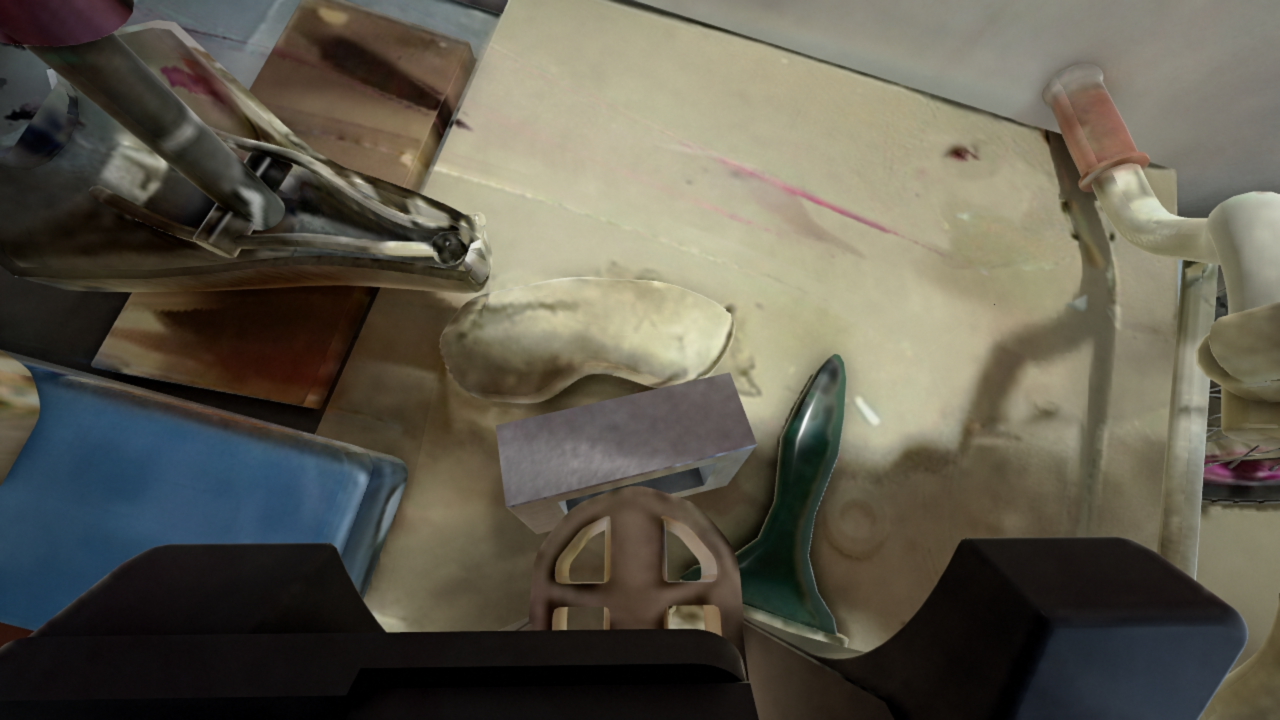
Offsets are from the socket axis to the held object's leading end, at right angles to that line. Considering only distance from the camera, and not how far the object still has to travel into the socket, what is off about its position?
It is too close to the camera
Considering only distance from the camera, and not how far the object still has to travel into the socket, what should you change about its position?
Move it farther from the camera
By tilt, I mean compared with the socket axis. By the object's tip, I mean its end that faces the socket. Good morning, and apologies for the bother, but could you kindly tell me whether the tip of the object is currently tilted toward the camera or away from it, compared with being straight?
Toward
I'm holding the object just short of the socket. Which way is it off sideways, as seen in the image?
Left.
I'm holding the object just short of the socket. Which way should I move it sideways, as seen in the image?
Right.
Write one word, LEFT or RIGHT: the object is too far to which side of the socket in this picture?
LEFT
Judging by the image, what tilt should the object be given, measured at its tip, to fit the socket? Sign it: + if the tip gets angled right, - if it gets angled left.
-14°
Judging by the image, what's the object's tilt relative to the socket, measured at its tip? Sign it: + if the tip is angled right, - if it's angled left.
14°
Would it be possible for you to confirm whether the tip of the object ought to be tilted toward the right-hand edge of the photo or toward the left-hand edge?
It ought to be tilted toward the left-hand edge.
